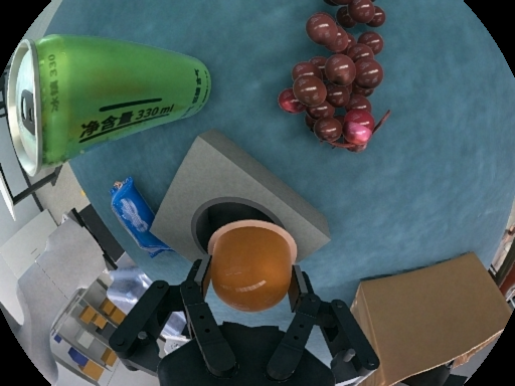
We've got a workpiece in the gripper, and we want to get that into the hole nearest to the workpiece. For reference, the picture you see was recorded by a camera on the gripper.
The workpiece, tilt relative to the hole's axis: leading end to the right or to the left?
left

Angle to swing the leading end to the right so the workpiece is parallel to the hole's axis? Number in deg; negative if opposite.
+8.6

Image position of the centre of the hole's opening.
[237, 241]

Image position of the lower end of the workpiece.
[252, 254]

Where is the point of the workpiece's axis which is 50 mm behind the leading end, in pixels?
[249, 302]

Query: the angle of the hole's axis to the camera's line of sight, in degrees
44.8°

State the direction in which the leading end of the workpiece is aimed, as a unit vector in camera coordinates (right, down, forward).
[0.02, -0.49, 0.87]

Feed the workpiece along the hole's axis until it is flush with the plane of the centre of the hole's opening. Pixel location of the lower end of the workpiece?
[254, 247]
